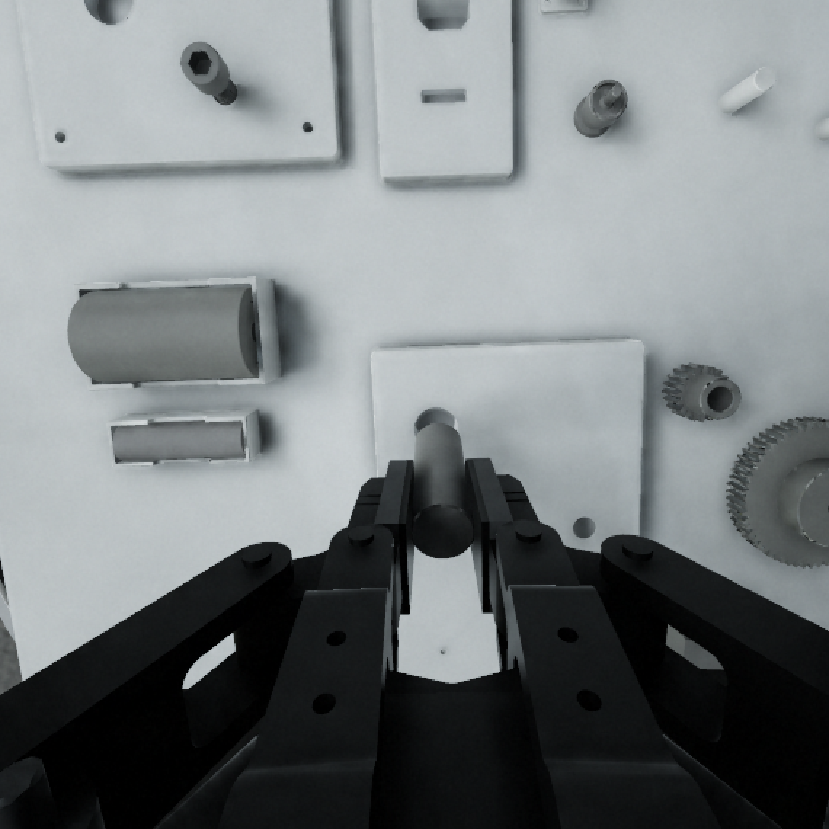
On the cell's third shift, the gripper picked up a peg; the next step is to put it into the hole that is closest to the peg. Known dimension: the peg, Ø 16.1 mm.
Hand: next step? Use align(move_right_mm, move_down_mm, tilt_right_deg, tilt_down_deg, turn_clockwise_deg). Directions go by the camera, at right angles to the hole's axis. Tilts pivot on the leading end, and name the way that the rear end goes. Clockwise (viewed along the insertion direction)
align(0.0, -0.1, 1, -10, 0)

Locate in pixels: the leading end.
(438, 443)

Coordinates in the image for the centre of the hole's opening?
(436, 428)

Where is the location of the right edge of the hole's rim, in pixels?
(457, 428)

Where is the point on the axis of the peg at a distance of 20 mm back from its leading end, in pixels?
(439, 472)

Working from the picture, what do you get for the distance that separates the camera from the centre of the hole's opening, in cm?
18.0 cm

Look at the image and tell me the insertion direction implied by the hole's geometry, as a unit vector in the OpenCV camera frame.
[-0.01, -0.14, 0.99]

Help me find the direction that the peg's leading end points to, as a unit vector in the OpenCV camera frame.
[0.01, -0.31, 0.95]

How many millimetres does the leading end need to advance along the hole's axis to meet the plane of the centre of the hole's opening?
Can't tell exactly when looking along the axis: roughly 14 to 33 mm. A side view would help.

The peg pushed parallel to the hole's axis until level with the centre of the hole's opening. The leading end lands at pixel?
(436, 429)
